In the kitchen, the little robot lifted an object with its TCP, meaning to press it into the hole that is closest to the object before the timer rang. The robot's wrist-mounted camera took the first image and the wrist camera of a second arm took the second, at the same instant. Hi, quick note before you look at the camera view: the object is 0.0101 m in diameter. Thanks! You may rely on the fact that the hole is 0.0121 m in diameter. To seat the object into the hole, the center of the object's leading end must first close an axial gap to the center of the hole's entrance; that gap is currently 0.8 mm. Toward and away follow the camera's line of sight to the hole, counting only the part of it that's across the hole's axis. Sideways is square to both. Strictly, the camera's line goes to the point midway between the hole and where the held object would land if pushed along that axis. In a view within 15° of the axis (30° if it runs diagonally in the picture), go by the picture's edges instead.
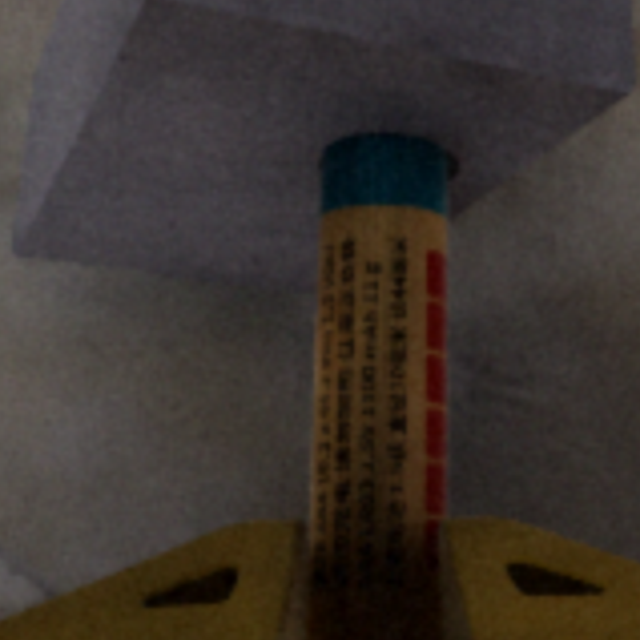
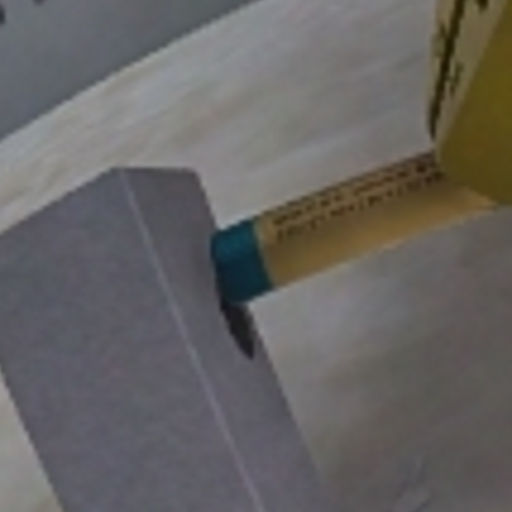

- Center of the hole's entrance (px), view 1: (388, 167)
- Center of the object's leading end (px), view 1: (384, 145)
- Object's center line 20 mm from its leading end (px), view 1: (380, 398)
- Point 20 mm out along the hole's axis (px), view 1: (385, 401)
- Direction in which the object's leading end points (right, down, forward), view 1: [0.02, -0.95, 0.30]
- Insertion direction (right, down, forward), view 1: [0.02, -0.92, 0.38]
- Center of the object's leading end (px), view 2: (219, 272)
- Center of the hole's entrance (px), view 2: (235, 317)
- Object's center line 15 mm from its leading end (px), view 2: (333, 226)
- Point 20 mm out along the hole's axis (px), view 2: (381, 246)
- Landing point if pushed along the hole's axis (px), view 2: (213, 275)
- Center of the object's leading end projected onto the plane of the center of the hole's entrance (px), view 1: (384, 136)
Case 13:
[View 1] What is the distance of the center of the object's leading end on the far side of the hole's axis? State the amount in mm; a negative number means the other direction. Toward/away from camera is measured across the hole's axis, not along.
-7
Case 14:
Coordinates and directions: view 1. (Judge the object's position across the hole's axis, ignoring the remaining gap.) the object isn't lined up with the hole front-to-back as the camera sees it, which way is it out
forward, toward the camera
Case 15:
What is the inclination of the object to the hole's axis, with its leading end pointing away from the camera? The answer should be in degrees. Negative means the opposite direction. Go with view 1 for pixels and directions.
-5
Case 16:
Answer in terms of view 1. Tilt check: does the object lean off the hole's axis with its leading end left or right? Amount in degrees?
0°
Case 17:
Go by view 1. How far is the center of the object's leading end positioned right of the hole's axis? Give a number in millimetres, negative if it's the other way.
0
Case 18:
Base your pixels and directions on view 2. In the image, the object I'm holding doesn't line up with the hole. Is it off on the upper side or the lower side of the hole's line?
upper
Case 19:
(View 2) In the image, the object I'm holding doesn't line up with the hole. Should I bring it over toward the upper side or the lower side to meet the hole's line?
lower
